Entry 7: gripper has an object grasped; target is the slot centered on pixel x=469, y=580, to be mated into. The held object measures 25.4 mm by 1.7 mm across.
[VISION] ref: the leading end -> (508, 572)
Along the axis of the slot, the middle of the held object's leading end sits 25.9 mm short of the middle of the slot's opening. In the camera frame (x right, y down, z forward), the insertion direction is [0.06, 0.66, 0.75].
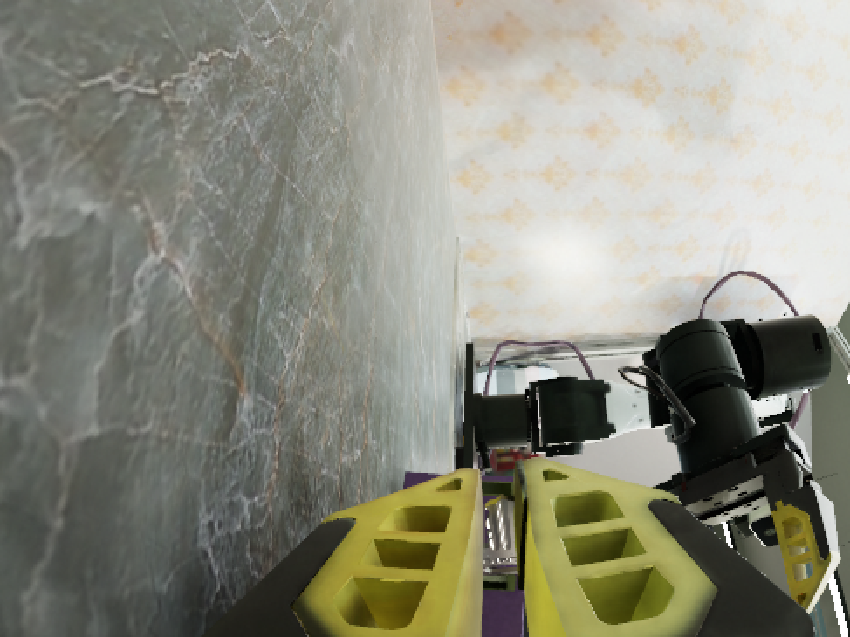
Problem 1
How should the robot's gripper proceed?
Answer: Tilt the object's rear end 11° toward the bottom of the picture, pivoting on its leading end. Twist it 6° clockwise, as seen from its rear end. Shift the object 15.1 mm to the left. Then push it straight in.

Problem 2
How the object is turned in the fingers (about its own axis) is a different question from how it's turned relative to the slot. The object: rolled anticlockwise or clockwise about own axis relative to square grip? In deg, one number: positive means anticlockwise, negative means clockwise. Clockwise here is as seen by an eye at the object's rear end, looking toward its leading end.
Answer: 1
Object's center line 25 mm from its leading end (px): (505, 542)
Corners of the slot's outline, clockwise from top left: (432, 571), (507, 576), (506, 589), (431, 584)
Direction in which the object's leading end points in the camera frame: [0.08, 0.79, 0.61]
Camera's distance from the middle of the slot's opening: 17.2 cm
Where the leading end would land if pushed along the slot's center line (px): (508, 581)
